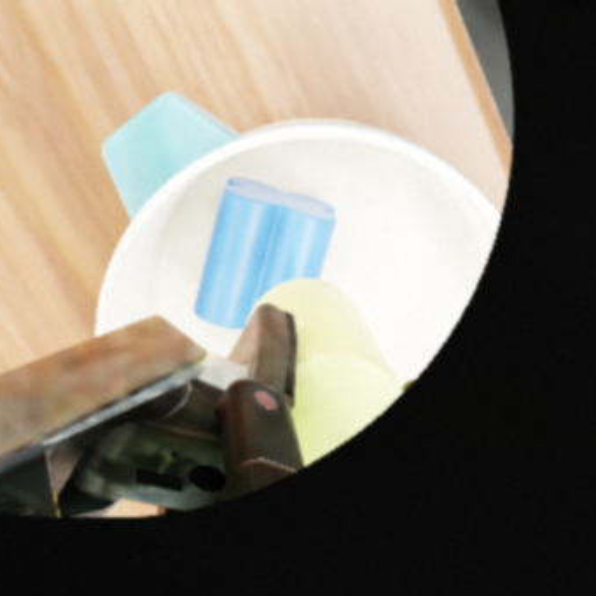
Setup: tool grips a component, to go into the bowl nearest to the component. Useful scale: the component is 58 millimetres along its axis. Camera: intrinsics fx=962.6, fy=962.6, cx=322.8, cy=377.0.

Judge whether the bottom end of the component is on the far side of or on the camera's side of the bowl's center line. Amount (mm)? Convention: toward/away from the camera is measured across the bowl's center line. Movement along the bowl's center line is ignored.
camera's side, 15.0 mm

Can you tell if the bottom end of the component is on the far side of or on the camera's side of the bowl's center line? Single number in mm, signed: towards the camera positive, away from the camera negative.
15.0

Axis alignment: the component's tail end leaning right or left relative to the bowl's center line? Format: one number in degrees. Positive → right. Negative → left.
5

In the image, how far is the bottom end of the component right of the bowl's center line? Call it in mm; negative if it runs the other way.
-3.4

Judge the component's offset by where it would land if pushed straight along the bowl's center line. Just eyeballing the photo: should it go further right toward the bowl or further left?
It should go further right.
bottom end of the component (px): (305, 336)
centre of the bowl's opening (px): (318, 355)
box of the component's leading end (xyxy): [244, 277, 365, 393]
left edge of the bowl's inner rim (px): (105, 358)
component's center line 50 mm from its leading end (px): (328, 413)
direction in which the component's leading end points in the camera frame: [-0.11, -0.34, 0.93]
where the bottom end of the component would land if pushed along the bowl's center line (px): (305, 303)
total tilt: 5°
